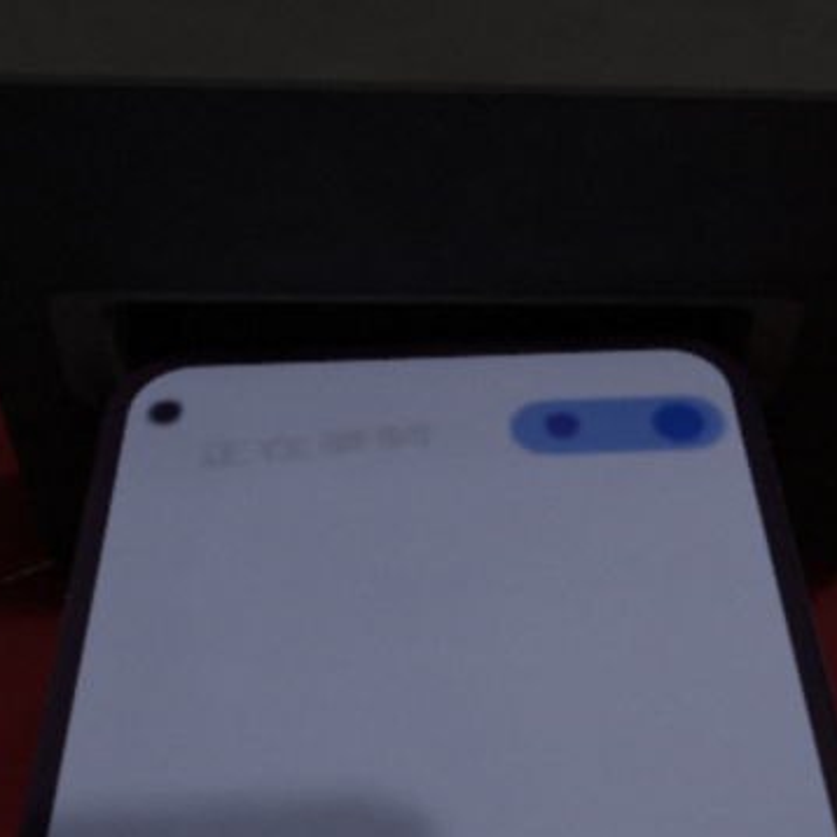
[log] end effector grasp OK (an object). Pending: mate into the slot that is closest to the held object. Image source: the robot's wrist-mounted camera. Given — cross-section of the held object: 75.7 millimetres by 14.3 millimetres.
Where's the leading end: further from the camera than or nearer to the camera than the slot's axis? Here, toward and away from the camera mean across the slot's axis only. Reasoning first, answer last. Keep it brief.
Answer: Leading end at (431, 376), slot at (432, 355)
Gap along the axis ≈ 1.4 mm
Pushed straight in, it lands at (431, 368)
Its miss has a component of 13.0 px further from the camera
Scale that way ≈ 5.77 px/mm
Offset = 13.0 / 5.77 = 2.3 mm
So: Further

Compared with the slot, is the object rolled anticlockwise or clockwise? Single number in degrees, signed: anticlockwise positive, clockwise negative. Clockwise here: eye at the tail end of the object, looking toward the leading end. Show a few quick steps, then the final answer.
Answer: Across its leading end, its midline runs from (164, 385) to (696, 366)
Matched to the slot, that would run from (161, 374) to (694, 377)
So it's rolled about 4° anticlockwise
So: +4

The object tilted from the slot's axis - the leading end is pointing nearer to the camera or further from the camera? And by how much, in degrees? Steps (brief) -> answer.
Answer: Leading end at (431, 376)
50 mm back along its center line: (441, 739)
If it were straight, that would be at (442, 736)
The difference has a component of 2.5 px further from the camera
At about 5.16 px/mm, that's 2.5 / 5.16 = 0.5 mm
Its tail end leans asin(0.5 / 50) = 1° that way, so its leading end points nearer to the camera
So: Nearer, 1°

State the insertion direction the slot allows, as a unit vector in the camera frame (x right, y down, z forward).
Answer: [-0.05, -0.73, 0.68]

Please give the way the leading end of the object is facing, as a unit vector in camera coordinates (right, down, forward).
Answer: [-0.05, -0.74, 0.68]

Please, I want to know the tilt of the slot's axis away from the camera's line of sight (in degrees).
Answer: 44°

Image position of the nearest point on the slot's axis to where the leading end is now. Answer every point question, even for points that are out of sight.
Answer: (432, 363)
